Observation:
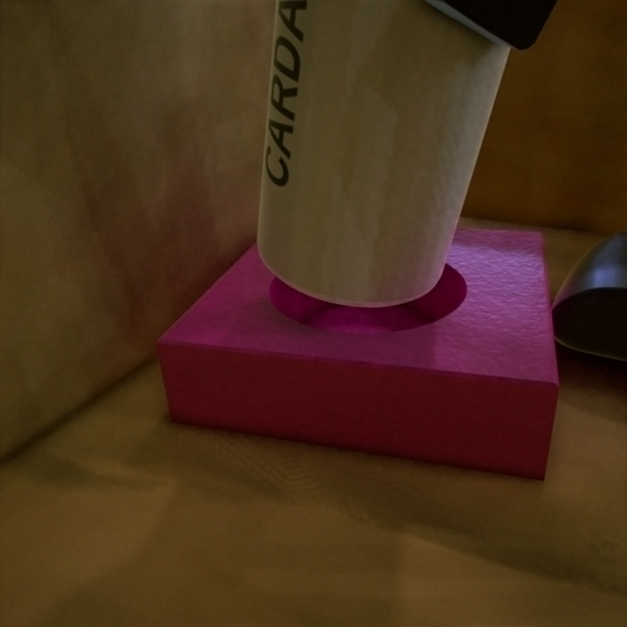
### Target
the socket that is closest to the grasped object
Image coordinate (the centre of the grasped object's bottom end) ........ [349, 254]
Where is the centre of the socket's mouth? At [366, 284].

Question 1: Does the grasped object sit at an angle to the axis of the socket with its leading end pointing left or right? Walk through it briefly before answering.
Leading end at [349, 254]
30 mm back along its center line: [375, 115]
If it were straight, that would be at [345, 108]
The difference has a component of 29.9 px right
At about 5.36 px/mm, that's 29.9 / 5.36 = 5.6 mm
Its rear end leans asin(5.6 / 30) = 11° that way, so its leading end points left
Answer: Left
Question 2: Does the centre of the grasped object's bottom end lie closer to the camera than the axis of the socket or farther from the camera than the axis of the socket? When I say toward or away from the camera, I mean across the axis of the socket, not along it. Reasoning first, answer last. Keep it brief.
Leading end at [349, 254], socket at [366, 284]
Gap along the axis ≈ 9.5 mm
Pushed straight in, it lands at [350, 294]
Its miss has a component of 9.3 px closer to the camera
Scale that way ≈ 1.93 px/mm
Offset = 9.3 / 1.93 = 4.8 mm
Answer: Closer
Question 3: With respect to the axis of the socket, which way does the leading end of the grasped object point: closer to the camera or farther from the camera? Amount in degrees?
9 degrees farther
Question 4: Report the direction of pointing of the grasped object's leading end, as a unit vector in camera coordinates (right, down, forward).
[-0.13, 0.79, 0.60]
